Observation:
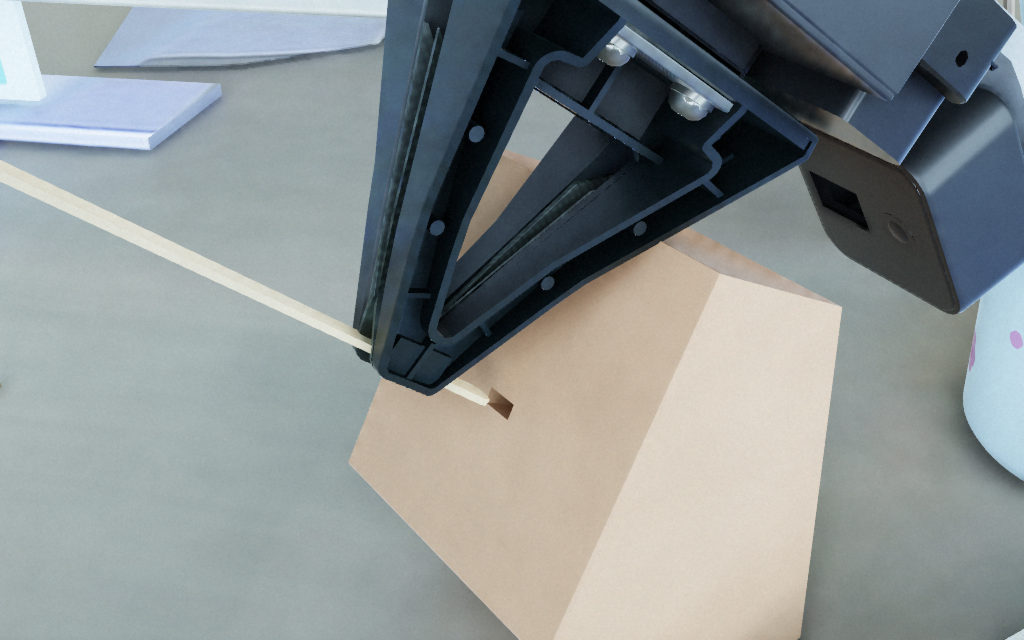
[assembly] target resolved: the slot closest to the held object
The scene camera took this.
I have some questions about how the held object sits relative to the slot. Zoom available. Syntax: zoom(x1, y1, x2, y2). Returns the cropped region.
zoom(430, 360, 550, 480)
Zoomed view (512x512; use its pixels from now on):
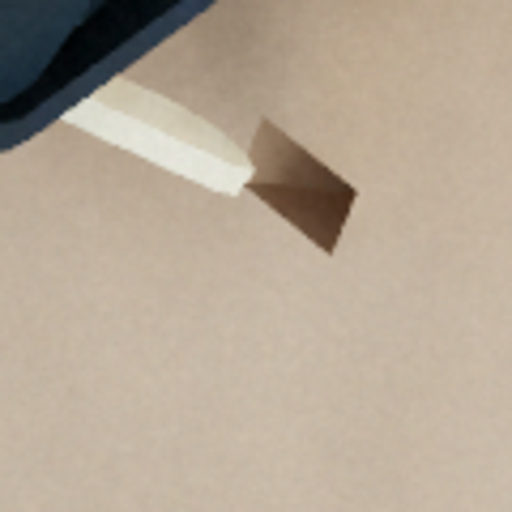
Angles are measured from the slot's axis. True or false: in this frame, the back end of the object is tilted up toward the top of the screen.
True
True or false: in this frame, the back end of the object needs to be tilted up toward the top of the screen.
False
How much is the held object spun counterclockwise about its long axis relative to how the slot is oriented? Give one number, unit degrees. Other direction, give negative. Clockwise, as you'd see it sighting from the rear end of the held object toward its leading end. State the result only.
-4
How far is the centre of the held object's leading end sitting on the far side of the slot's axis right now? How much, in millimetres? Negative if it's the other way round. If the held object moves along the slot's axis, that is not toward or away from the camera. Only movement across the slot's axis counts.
-2.0
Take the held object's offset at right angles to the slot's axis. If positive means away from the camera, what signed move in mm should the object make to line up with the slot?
+2.0 mm
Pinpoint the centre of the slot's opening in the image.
(296, 185)
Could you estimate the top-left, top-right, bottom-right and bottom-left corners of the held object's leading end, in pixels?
(223, 128), (268, 179), (251, 204), (206, 153)
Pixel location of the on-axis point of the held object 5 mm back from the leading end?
(157, 128)
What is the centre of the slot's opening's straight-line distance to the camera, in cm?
23.1 cm
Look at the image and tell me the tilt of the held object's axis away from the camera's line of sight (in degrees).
52 degrees
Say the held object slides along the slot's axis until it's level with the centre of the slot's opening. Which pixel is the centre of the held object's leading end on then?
(326, 177)
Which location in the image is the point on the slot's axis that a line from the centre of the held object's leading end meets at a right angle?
(207, 174)
